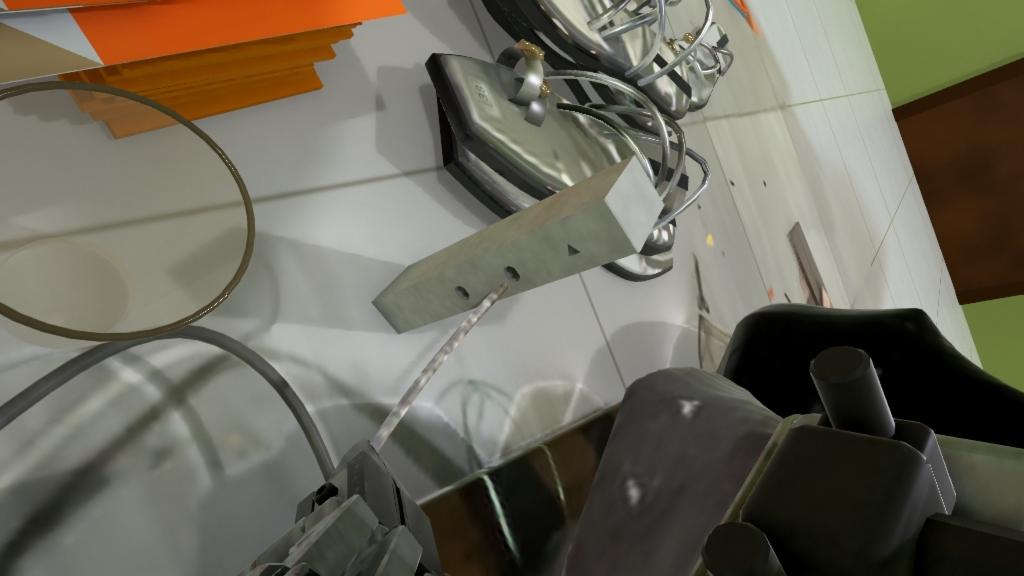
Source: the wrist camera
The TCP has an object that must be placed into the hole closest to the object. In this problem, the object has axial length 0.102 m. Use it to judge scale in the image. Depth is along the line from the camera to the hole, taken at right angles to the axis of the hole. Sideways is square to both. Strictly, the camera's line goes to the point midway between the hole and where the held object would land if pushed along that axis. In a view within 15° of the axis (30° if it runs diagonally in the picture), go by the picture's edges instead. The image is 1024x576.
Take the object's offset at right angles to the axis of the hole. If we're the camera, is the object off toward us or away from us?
away from us

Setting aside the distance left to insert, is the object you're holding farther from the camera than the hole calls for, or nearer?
Farther
